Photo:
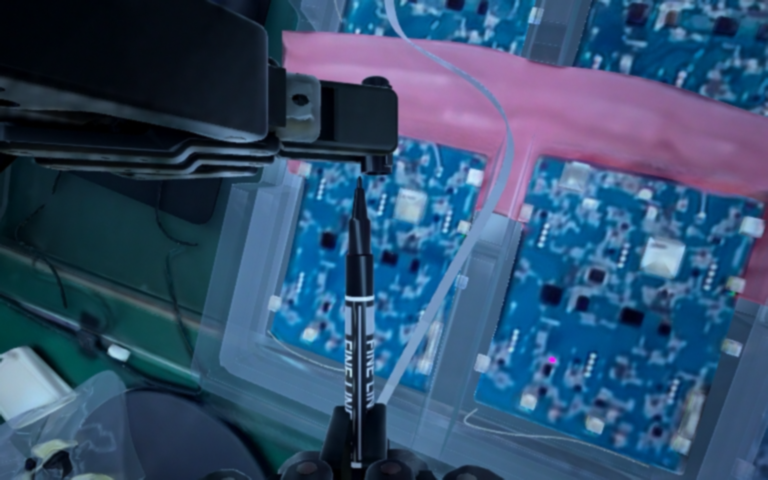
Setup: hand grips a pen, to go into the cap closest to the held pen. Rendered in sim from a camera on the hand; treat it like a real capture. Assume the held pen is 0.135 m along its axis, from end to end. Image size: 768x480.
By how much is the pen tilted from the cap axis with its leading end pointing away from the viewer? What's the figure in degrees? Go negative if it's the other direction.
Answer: -1.7
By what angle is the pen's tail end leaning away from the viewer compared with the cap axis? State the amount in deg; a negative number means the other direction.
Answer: 1.7
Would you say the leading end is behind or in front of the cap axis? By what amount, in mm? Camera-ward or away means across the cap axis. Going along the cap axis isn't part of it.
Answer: Can't tell exactly from this view: somewhere between 10 mm in front and 0 mm. A closer look or another angle would help.
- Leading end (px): [359, 176]
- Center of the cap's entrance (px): [376, 173]
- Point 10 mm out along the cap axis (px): [375, 202]
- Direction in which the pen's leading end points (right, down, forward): [0.00, -1.00, -0.04]
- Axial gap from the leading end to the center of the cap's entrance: 2 mm
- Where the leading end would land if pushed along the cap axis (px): [359, 170]
